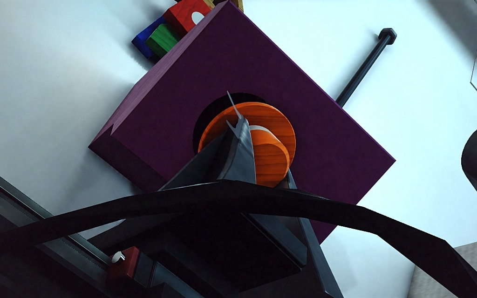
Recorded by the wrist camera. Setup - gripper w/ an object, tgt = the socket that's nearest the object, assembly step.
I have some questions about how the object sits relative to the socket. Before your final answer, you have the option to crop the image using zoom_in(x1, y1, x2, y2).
zoom_in(160, 40, 340, 220)
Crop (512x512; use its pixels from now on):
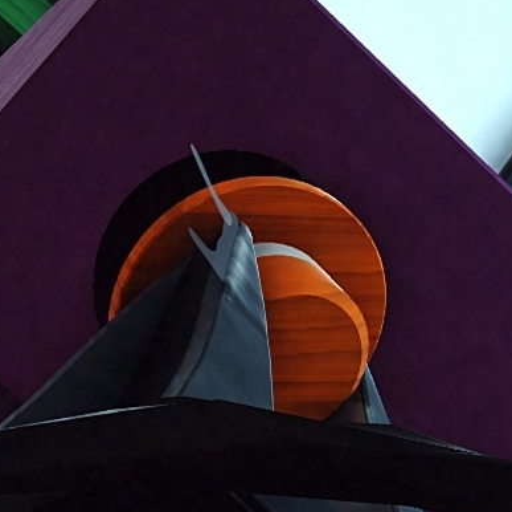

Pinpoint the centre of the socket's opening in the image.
(226,283)

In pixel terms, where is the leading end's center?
(246,311)

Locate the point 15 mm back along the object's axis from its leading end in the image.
(287,362)

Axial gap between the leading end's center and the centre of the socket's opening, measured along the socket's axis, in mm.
19 mm

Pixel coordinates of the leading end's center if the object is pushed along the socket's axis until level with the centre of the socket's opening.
(219,282)

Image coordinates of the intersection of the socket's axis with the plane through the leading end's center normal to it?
(253,312)

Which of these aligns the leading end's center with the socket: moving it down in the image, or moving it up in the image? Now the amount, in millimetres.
0 mm

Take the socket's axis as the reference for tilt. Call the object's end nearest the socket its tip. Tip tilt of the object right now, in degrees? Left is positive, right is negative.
+8°

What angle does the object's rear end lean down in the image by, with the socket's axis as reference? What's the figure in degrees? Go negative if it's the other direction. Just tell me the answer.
12

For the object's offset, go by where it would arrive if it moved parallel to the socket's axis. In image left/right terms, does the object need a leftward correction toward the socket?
No

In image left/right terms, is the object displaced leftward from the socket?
Yes
